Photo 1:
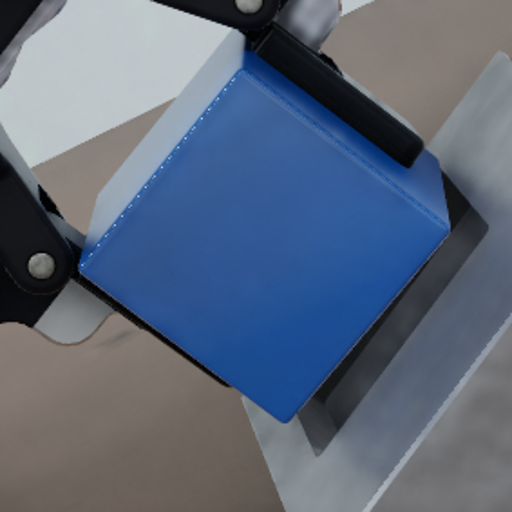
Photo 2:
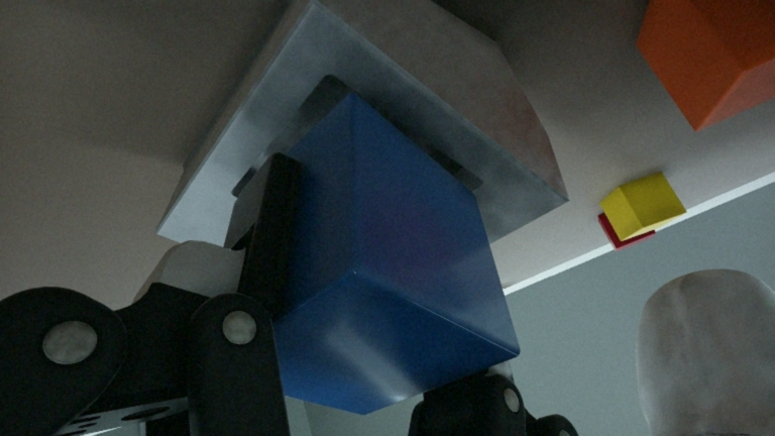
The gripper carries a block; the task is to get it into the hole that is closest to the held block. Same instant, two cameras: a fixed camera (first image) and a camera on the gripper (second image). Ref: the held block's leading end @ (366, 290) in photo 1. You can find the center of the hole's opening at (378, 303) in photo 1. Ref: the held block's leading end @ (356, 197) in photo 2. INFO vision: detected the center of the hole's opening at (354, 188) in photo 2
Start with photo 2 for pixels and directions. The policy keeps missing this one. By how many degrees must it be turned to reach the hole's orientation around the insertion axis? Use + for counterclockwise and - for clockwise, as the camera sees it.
7°
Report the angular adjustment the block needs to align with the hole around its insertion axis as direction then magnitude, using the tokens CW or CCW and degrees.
CCW 7
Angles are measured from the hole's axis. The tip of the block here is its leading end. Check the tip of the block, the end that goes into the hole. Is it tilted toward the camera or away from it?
Away from it
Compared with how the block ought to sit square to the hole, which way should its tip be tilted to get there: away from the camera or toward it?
Toward it
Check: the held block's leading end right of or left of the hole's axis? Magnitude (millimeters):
1.1 mm right
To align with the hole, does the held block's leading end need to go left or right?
Left
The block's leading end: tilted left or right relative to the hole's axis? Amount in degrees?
5° left
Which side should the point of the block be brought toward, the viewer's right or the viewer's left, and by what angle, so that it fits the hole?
The viewer's right, 5°
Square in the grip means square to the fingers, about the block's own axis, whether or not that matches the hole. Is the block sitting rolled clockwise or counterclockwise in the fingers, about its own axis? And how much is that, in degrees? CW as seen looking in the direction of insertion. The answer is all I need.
7° clockwise
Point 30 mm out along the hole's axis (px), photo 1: (253, 218)
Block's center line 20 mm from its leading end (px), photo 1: (285, 227)
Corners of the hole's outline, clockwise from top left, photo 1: (434, 160), (490, 227), (317, 460), (277, 372)
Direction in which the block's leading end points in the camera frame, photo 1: [0.78, 0.60, 0.19]
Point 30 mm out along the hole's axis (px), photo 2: (344, 277)
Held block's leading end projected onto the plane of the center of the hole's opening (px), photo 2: (357, 188)
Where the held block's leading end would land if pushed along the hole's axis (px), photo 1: (380, 299)
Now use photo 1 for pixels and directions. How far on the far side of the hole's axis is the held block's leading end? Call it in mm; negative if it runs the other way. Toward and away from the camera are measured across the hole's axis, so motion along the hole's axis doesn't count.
0.5
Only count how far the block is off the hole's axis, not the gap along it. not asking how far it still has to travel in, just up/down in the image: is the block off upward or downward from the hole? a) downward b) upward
b
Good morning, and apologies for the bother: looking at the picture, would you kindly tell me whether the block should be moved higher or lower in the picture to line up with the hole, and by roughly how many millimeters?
Lower, by 0.9 mm
